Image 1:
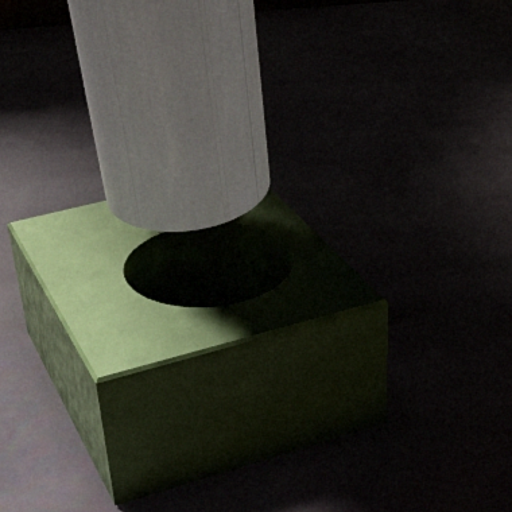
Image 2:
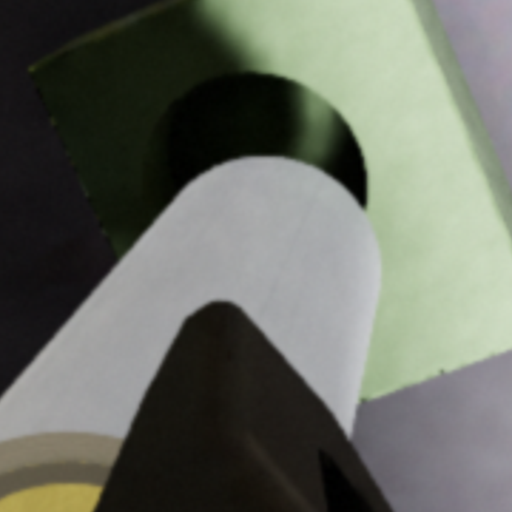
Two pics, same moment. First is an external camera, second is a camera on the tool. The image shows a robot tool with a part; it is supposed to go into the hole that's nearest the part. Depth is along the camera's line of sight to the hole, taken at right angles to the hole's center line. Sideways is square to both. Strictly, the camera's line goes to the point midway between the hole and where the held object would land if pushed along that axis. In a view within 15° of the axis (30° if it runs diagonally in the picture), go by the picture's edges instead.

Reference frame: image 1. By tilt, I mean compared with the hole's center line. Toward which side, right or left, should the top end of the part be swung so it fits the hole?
right

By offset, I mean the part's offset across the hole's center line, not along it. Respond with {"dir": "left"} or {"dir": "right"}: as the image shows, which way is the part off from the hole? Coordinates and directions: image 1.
{"dir": "left"}

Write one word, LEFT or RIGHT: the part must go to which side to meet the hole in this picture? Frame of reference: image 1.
RIGHT

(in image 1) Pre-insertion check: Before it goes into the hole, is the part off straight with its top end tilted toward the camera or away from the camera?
Its top end is tilted 3.7° toward the camera.

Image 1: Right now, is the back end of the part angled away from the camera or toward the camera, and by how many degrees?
Toward the camera, 3.7 degrees

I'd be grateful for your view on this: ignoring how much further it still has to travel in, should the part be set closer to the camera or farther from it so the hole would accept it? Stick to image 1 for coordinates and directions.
closer

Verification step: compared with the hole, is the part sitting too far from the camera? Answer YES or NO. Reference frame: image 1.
YES

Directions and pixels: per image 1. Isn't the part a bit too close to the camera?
No
